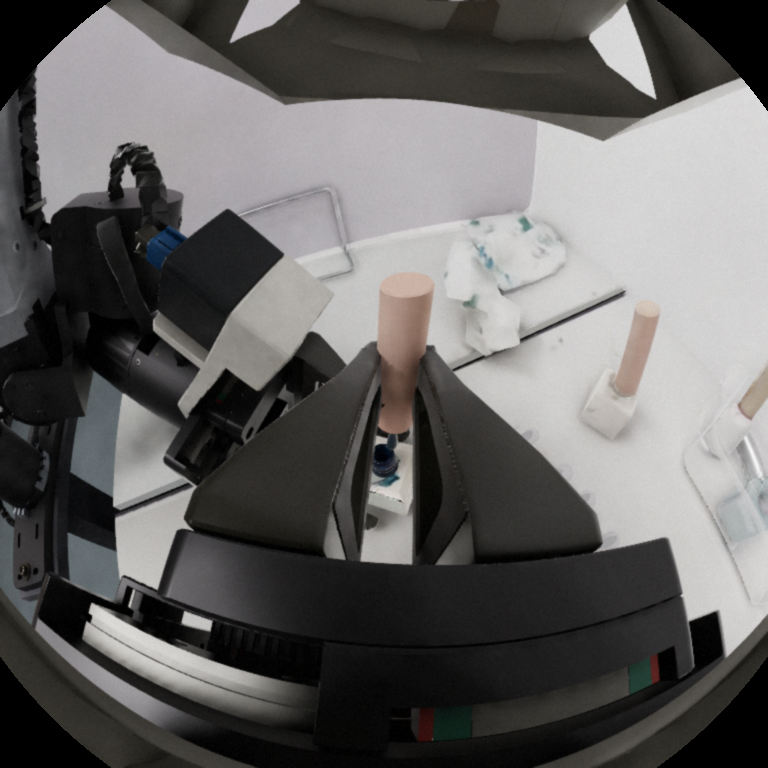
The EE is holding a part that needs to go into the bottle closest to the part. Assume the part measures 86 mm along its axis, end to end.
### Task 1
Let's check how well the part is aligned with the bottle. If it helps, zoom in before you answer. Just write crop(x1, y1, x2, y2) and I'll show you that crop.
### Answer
crop(350, 390, 450, 490)
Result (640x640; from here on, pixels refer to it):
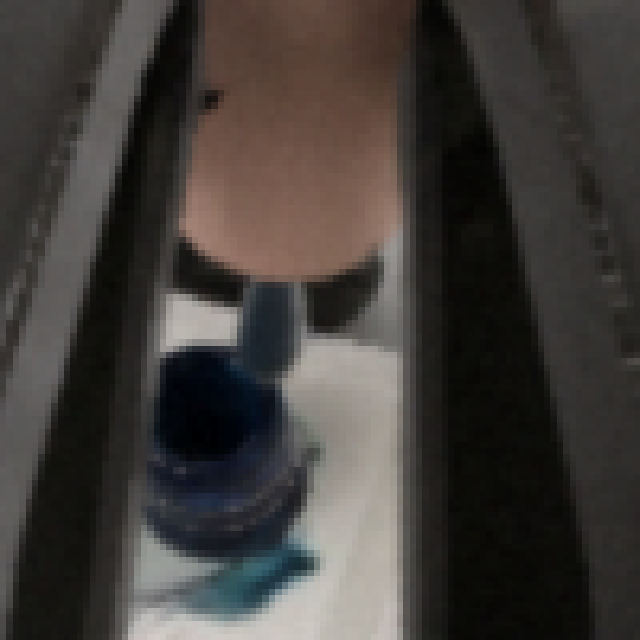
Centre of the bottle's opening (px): (203, 409)
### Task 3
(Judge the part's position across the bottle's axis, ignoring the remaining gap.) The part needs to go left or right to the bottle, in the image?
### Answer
Left
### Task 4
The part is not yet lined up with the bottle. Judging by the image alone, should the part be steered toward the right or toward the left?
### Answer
Toward the left
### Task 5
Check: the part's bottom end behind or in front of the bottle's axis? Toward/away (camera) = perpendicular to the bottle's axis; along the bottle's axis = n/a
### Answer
Behind
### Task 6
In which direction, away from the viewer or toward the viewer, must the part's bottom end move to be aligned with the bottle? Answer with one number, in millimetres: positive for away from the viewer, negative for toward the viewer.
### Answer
-2
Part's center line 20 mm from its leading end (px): (281, 214)
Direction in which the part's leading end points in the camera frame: [-0.03, 0.62, 0.79]
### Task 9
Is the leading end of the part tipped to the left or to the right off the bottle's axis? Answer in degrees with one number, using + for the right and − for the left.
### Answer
-8
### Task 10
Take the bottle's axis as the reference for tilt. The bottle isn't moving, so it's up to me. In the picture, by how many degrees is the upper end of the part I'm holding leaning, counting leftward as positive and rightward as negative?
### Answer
-8°
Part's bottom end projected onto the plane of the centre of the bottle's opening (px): (268, 372)
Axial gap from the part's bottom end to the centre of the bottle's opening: 2 mm
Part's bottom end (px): (266, 362)
